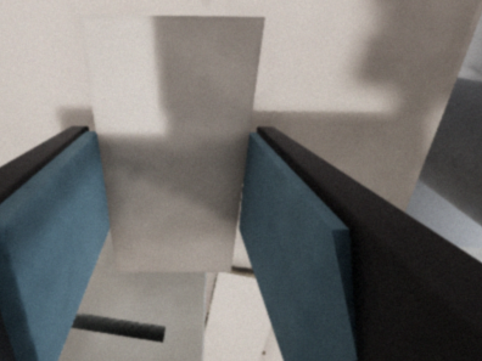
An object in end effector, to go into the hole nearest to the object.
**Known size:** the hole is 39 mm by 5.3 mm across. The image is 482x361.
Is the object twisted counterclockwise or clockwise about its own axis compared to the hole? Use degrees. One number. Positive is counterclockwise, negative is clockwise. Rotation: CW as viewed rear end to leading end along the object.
+7

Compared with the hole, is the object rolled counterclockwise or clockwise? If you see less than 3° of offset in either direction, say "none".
counterclockwise

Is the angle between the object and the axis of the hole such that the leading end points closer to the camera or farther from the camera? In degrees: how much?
farther, 2°

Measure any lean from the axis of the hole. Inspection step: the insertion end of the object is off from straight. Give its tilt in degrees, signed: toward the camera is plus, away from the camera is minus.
-2°

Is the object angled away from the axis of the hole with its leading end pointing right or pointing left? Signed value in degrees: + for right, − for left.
+4

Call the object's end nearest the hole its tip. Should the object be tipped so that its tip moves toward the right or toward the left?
Its tip should move toward the left.
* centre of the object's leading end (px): (174, 269)
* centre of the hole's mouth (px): (108, 325)
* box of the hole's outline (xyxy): [49, 309, 165, 342]
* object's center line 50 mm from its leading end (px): (173, 121)
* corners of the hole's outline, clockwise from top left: (57, 309), (165, 326), (163, 342), (49, 324)
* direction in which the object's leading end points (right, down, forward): [-0.01, 0.89, 0.45]
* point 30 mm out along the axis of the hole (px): (103, 260)

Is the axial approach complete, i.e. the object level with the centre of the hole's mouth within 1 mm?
no
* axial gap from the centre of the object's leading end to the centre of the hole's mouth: 24 mm
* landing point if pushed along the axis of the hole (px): (170, 318)
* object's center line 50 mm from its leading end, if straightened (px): (185, 118)
